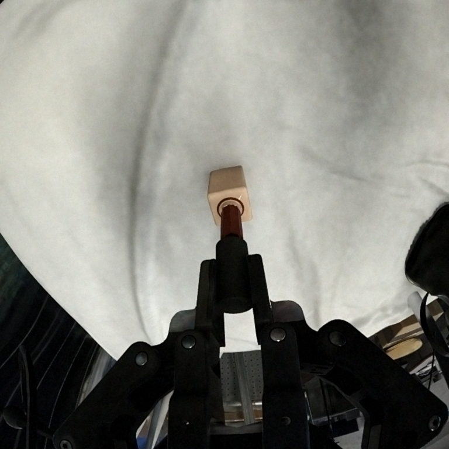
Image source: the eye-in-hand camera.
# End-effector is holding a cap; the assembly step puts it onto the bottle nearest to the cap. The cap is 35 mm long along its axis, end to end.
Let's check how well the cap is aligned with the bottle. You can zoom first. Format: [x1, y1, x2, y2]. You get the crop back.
[140, 200, 280, 340]
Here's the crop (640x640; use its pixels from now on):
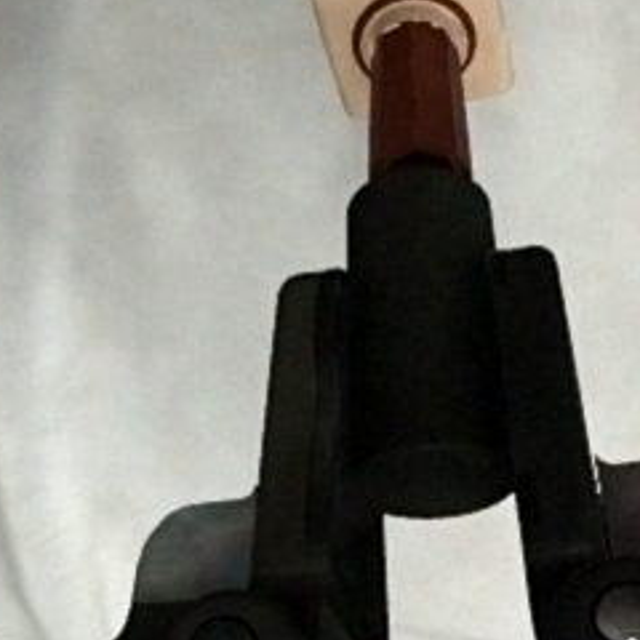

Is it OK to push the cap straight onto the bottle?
Not yet. Tilt the cap's back end 8.9 degrees toward the camera, pivoting on its leading end. Then guide it straight on.

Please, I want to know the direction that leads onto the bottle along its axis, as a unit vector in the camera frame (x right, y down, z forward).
[0.00, -0.58, 0.82]

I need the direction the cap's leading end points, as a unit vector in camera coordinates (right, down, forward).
[-0.03, -0.69, 0.72]

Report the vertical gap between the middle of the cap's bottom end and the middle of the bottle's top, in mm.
6.4 mm

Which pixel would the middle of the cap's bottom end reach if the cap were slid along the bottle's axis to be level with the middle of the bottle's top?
(417, 179)
